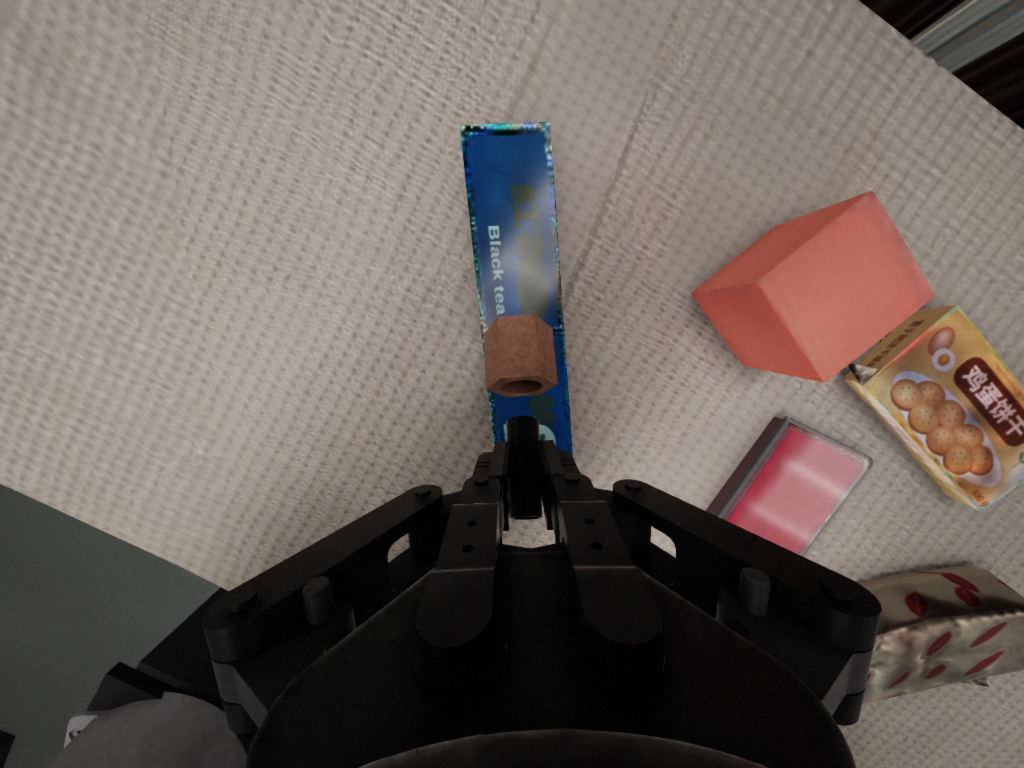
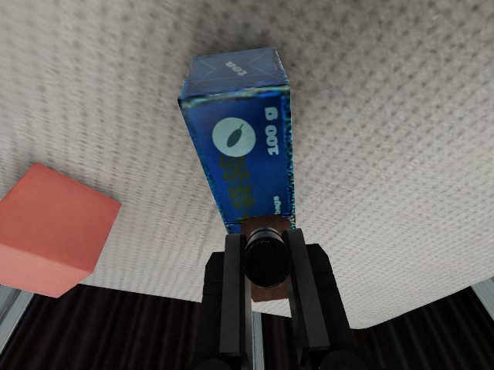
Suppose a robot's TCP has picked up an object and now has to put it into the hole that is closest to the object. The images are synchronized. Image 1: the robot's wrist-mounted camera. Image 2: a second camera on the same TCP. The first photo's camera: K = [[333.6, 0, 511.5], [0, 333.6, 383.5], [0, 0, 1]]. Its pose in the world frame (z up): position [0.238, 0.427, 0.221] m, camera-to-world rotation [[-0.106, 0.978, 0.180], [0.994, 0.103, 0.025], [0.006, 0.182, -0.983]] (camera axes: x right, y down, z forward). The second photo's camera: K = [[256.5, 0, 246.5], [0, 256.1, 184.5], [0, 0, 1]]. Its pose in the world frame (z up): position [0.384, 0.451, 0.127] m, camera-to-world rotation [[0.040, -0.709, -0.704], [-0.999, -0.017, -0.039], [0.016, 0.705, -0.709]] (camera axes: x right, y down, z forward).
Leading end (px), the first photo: (522, 421)
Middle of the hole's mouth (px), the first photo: (521, 387)
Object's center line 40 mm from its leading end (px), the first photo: (525, 508)
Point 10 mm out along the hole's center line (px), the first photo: (522, 407)
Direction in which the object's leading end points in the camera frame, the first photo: [-0.02, -0.88, 0.47]
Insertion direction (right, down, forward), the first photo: [-0.05, -0.94, 0.33]
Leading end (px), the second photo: (265, 244)
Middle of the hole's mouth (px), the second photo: (267, 268)
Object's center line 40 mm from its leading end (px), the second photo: (266, 259)
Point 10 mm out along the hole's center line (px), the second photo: (267, 269)
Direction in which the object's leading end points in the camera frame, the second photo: [0.06, 0.12, 0.99]
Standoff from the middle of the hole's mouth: 14.2 mm
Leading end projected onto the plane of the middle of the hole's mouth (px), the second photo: (266, 245)
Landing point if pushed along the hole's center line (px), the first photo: (520, 394)
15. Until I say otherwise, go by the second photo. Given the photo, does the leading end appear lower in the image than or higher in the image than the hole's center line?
Higher
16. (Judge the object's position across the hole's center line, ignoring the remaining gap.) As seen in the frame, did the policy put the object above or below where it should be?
Above
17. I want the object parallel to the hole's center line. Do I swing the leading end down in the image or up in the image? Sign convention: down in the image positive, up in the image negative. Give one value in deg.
9
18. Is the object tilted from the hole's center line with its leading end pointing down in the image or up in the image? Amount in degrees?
Up, 9 degrees
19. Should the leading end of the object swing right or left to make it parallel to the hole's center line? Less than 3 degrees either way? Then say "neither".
neither
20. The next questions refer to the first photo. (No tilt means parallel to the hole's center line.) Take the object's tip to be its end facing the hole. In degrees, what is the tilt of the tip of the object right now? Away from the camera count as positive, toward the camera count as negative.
+9°
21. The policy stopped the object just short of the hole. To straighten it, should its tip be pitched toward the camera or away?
Its tip should be pitched toward the camera.
